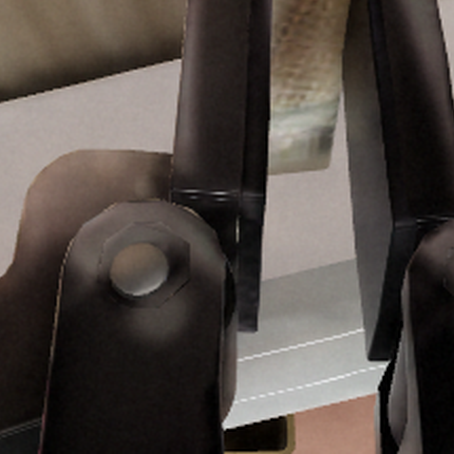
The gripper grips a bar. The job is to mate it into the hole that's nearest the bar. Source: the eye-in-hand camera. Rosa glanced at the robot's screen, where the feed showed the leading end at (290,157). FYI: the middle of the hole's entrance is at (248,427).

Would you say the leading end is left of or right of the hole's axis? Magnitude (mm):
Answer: Right, 1.5 mm
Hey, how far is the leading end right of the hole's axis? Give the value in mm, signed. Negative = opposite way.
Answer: 1.5
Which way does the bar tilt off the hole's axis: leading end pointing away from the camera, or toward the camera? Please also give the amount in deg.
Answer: Toward, 1°
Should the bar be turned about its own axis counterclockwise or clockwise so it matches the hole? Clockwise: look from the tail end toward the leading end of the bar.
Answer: Clockwise
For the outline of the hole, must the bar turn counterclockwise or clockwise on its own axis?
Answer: Clockwise
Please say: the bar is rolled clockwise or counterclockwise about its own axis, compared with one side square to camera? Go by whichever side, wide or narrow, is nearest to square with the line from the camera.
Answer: Counterclockwise
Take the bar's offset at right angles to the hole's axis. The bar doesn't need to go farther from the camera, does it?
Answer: No, it doesn't.
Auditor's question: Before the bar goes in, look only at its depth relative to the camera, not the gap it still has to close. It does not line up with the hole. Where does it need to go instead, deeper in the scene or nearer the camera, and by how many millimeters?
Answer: Nearer the camera, 8.9 mm
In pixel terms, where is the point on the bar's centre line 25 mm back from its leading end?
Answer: (304,28)
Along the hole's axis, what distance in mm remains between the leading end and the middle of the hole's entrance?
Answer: 61.2 mm
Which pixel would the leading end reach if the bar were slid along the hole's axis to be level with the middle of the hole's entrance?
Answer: (265,370)
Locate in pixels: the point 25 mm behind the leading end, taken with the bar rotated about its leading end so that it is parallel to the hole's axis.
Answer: (304,31)
